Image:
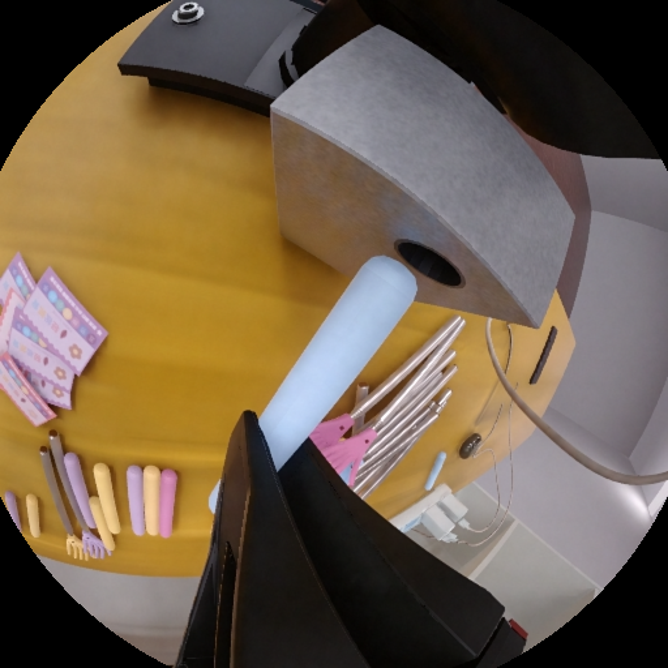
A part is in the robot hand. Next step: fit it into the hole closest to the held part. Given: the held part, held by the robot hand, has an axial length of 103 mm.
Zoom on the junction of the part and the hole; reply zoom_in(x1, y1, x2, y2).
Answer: zoom_in(180, 150, 520, 490)
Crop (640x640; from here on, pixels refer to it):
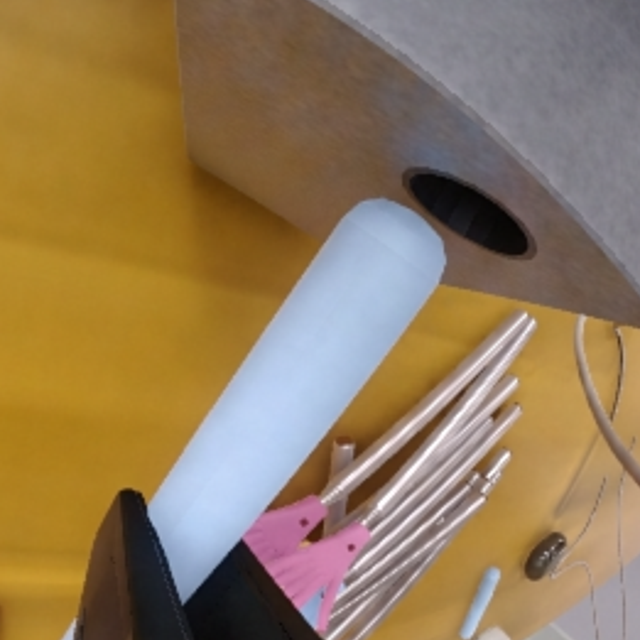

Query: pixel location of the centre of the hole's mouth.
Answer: (468, 216)

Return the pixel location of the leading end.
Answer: (415, 215)

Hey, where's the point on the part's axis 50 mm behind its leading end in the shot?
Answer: (195, 519)

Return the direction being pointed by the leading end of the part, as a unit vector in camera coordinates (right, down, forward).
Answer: [0.56, -0.79, -0.24]

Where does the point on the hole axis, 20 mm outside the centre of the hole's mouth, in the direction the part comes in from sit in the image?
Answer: (382, 360)

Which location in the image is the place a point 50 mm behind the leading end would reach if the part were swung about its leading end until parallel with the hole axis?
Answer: (198, 559)

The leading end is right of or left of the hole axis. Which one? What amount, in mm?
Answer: left, 5.4 mm

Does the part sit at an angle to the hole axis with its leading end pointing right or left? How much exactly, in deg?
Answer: right, 5°

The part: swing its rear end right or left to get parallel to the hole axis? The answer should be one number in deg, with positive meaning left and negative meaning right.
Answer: -5

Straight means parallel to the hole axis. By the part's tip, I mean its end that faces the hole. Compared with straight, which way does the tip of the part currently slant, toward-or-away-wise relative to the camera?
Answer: Toward the camera

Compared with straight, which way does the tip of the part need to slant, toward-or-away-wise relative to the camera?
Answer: Away from the camera
